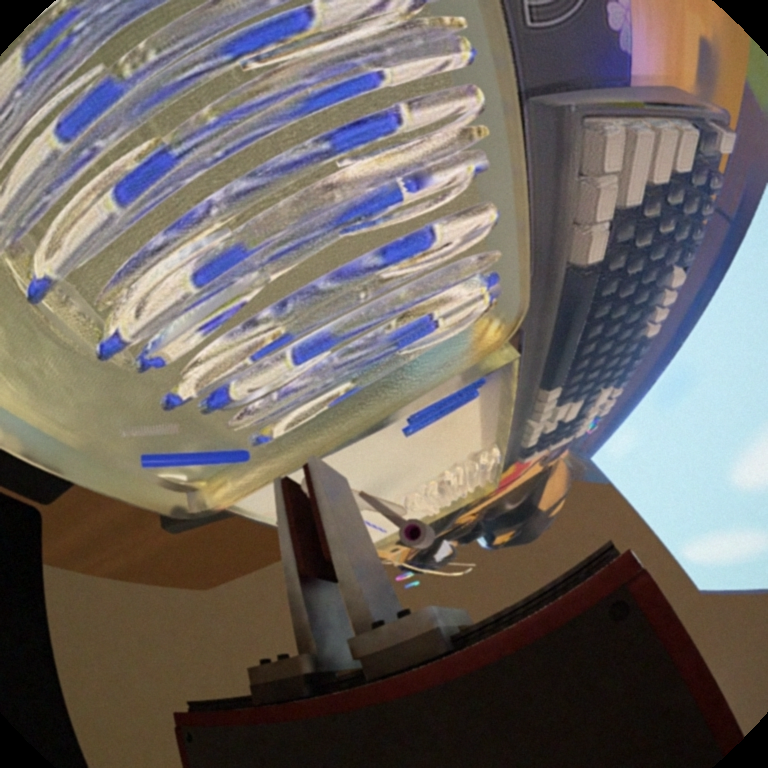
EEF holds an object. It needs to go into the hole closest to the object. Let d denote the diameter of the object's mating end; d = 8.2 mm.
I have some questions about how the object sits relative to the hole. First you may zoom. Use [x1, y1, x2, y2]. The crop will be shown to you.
[350, 460, 450, 560]
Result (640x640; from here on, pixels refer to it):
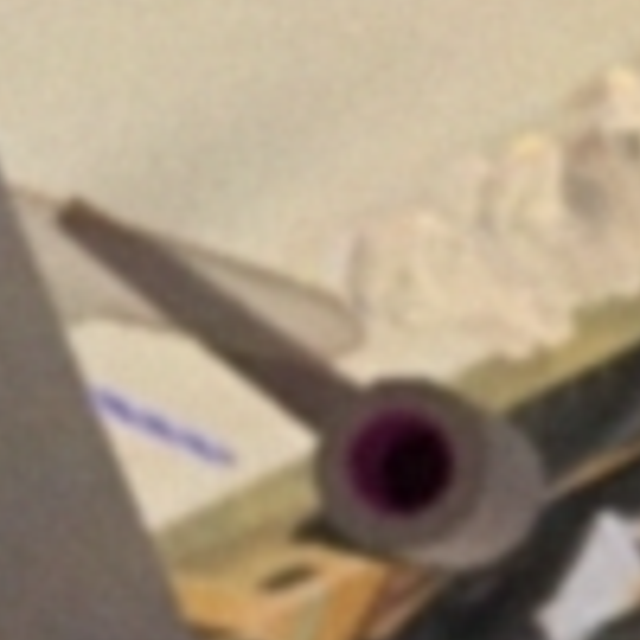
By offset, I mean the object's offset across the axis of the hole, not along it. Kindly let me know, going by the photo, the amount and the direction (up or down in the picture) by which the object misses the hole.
Up, 14 mm
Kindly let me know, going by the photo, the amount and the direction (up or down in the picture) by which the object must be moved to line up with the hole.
Down, 14 mm
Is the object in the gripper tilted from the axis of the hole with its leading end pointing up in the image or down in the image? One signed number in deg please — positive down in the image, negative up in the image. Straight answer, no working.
-3
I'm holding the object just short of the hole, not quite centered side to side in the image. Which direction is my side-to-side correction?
Rightward.
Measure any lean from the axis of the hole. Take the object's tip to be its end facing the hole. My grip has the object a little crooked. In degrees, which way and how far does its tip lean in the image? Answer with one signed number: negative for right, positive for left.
-4°
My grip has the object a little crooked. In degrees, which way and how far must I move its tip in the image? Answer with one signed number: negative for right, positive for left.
4°
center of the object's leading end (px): (352, 336)
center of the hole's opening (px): (400, 463)
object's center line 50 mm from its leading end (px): (191, 292)
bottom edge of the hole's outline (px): (401, 512)
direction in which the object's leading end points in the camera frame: [0.36, 0.42, 0.84]
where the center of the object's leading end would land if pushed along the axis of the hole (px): (385, 355)
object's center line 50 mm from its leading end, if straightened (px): (226, 262)
